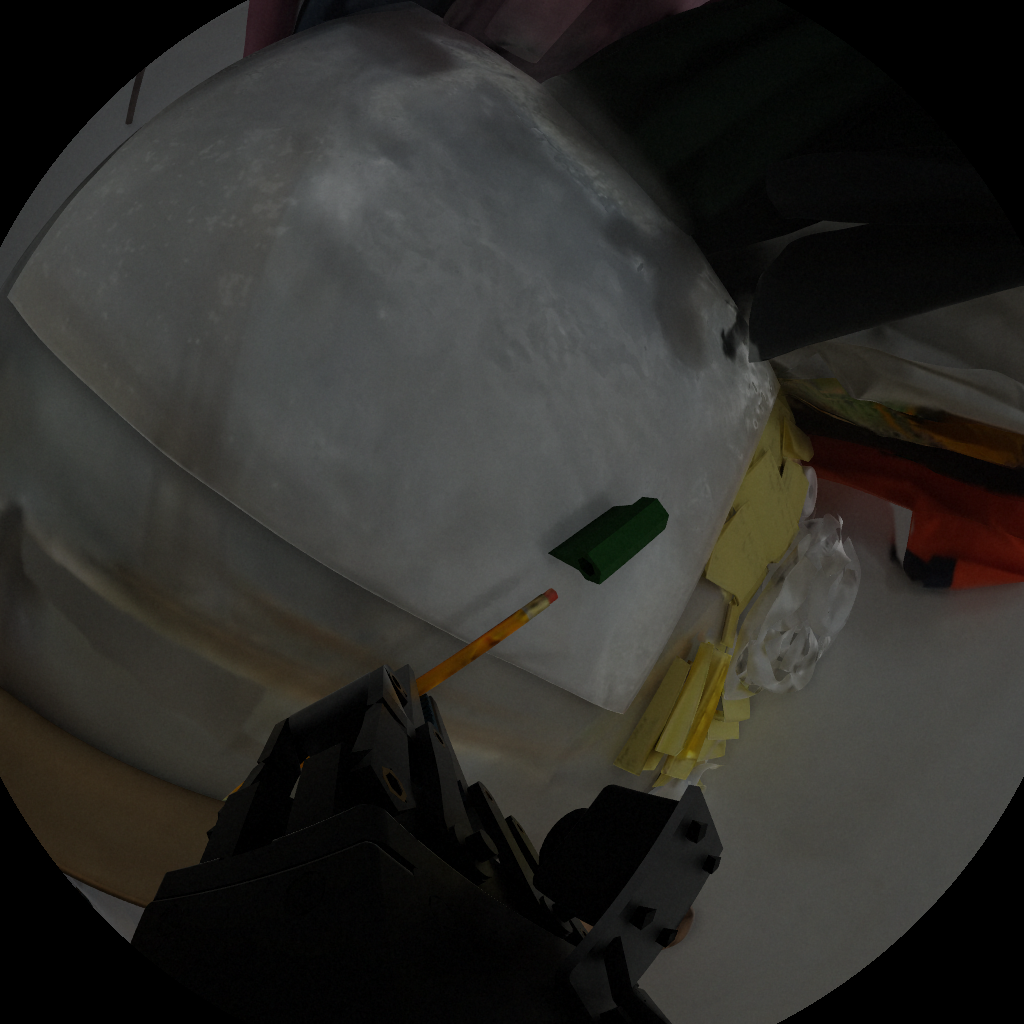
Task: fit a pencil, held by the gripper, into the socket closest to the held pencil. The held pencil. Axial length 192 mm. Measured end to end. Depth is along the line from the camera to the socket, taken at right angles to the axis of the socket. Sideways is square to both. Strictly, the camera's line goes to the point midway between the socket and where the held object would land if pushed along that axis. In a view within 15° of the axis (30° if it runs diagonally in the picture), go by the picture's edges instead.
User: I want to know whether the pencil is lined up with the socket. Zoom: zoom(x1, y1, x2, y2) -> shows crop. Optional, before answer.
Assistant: zoom(490, 510, 620, 640)
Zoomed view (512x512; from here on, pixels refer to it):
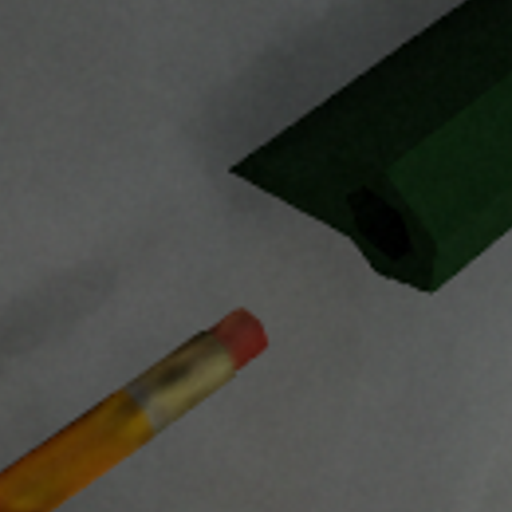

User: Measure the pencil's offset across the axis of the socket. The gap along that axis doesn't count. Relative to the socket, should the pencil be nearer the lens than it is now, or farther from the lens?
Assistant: Nearer

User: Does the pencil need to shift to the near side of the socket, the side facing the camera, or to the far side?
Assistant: near

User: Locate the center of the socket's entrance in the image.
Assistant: [380, 224]

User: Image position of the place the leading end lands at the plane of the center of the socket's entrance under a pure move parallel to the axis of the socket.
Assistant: [365, 240]
